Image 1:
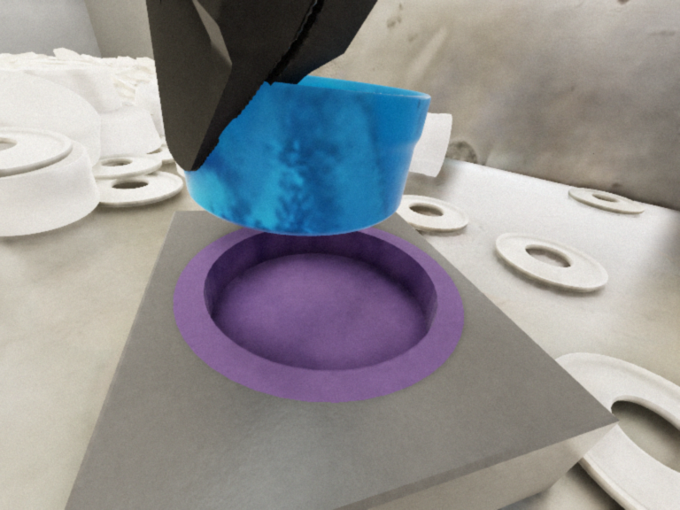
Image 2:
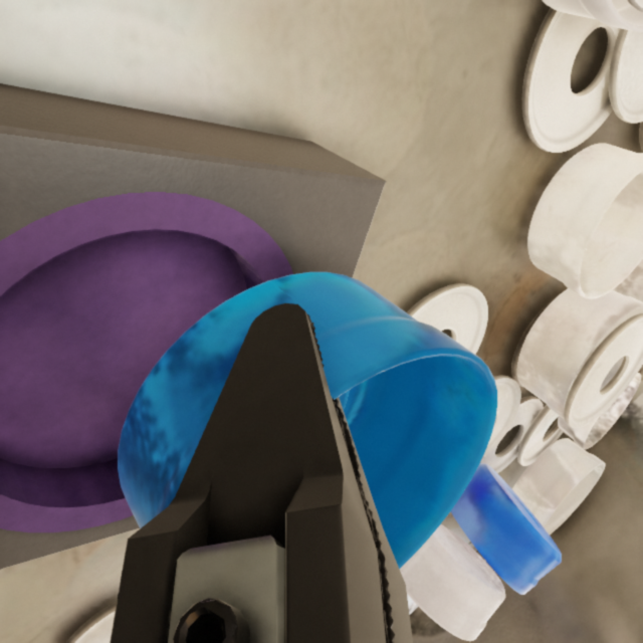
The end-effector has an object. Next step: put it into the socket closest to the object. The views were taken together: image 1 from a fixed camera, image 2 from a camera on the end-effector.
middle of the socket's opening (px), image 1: (324, 275)
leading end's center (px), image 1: (299, 192)
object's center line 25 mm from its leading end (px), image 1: (303, 93)
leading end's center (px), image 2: (266, 404)
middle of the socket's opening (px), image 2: (137, 380)
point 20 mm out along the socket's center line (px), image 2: (183, 449)
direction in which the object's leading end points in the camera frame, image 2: [-0.58, -0.51, 0.64]
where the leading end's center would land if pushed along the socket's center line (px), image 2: (221, 353)
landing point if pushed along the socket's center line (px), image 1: (297, 245)
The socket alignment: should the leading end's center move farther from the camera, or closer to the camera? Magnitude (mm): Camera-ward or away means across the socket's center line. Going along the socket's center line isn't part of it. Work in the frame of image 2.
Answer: closer, 7.6 mm
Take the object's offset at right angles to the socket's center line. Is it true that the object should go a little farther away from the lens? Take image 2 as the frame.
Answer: No
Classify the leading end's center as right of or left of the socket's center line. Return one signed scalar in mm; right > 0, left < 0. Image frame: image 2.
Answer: 15.8
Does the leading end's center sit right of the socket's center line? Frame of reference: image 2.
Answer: yes
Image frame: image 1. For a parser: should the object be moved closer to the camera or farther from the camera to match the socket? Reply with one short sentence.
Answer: It should be moved closer to the camera.
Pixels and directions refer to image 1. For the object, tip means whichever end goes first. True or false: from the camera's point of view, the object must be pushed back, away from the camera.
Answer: False
